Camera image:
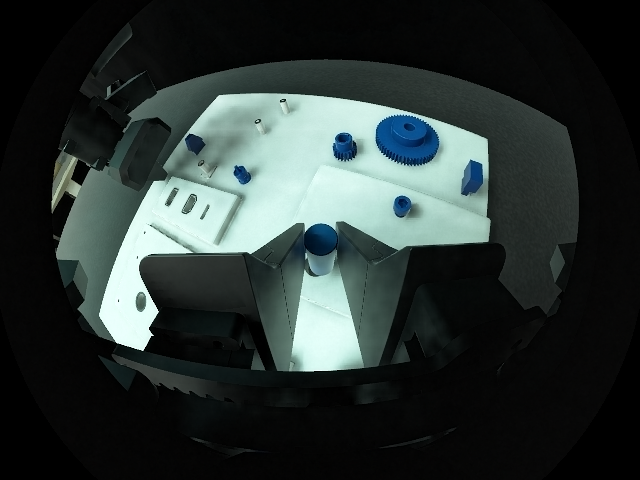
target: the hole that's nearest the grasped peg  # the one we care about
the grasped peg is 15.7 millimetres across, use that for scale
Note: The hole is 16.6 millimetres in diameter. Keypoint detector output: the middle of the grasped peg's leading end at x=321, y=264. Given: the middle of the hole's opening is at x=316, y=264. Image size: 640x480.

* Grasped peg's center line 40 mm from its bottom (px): x=320, y=245

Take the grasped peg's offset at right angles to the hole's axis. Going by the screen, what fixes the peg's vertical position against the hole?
Bring it higher

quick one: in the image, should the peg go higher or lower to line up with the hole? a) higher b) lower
a
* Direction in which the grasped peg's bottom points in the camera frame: [0.01, 0.33, 0.94]

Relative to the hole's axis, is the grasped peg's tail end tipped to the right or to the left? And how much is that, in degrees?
Right, 9 deg

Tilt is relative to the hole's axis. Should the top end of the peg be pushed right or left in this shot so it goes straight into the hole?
Left.
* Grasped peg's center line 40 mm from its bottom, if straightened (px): x=308, y=246
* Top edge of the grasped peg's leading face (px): x=321, y=252
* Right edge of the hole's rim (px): x=328, y=264

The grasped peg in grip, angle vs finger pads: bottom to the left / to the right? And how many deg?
Right, 1 deg
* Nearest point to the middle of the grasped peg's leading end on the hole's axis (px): x=313, y=262
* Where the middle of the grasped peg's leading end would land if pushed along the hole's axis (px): x=323, y=266
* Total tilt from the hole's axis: 9 deg
